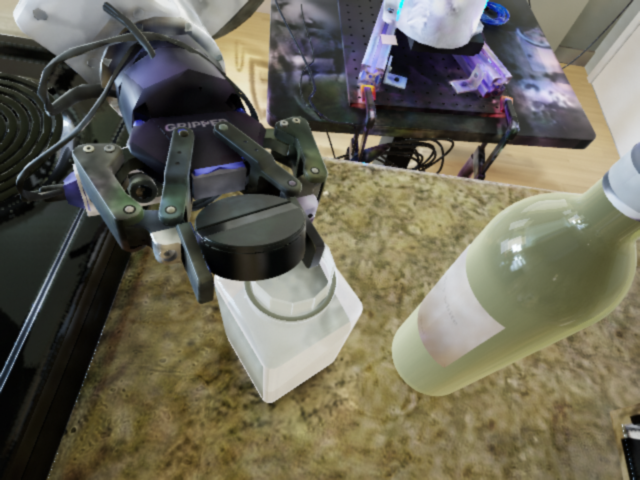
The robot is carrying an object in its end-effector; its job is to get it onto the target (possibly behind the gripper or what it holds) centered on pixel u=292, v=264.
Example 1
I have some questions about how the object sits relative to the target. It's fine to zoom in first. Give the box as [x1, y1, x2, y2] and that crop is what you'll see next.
[50, 120, 360, 430]
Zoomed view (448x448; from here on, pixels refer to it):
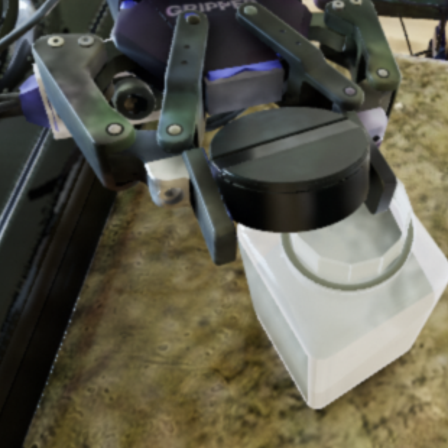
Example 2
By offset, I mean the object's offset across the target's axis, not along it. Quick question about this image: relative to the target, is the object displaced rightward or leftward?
It's displaced leftward.
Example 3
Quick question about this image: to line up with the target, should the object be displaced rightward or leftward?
It should be displaced rightward.
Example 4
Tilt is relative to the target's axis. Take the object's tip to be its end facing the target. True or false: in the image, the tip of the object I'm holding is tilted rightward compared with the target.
True
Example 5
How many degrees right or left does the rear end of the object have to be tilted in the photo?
3.9° right.
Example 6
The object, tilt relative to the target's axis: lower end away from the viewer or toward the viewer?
toward
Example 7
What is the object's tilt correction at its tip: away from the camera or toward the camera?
The tip needs 27.1° away from the camera.
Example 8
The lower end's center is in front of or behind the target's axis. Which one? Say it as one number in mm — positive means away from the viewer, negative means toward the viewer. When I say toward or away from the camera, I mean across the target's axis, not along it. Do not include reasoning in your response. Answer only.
0
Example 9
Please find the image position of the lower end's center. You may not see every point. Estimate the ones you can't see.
(293, 187)
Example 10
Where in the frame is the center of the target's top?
(350, 208)
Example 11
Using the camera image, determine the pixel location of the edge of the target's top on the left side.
(287, 206)
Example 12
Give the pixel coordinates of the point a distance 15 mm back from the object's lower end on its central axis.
(290, 151)
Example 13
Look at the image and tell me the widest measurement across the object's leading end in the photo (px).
153 px
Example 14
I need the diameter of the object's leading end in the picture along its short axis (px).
84 px
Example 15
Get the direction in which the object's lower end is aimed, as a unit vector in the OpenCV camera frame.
[-0.03, 0.85, 0.53]
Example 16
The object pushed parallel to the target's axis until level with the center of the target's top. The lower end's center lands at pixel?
(294, 207)
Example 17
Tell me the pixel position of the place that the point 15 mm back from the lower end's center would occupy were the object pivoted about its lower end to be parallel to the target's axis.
(292, 165)
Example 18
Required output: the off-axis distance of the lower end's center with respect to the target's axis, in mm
22 mm
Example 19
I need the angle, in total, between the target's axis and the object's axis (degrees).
27.4 deg
